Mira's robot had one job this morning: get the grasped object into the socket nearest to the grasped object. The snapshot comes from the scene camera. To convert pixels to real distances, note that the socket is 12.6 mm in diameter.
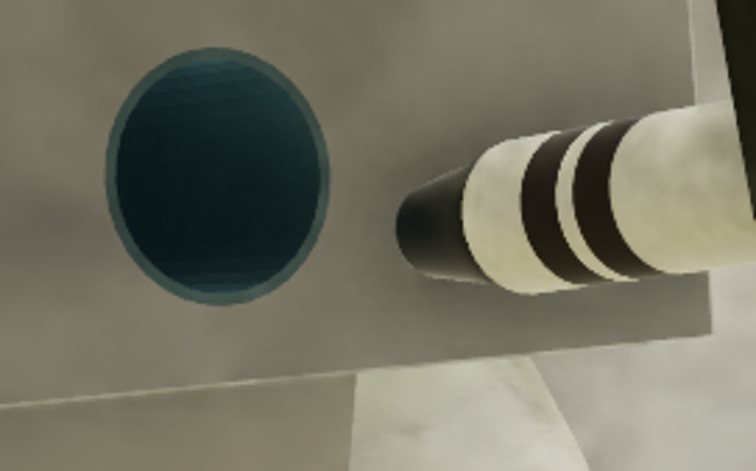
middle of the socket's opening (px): (219, 176)
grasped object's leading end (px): (423, 232)
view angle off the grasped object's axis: 36 degrees
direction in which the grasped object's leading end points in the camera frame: [-0.58, 0.10, 0.81]
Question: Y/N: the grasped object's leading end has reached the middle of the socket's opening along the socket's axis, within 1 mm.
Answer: no
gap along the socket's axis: 11 mm
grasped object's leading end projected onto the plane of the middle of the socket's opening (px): (319, 239)
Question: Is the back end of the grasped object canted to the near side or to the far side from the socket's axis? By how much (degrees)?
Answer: far side, 4 degrees
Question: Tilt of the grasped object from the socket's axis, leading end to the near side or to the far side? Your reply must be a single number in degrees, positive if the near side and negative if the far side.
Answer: 4
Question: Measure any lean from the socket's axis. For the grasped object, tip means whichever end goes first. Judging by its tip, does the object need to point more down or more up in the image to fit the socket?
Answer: up
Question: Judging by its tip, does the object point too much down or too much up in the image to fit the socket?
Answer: down
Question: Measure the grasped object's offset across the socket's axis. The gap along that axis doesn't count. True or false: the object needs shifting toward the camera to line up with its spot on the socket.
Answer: True
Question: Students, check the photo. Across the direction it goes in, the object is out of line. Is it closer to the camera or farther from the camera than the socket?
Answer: Farther
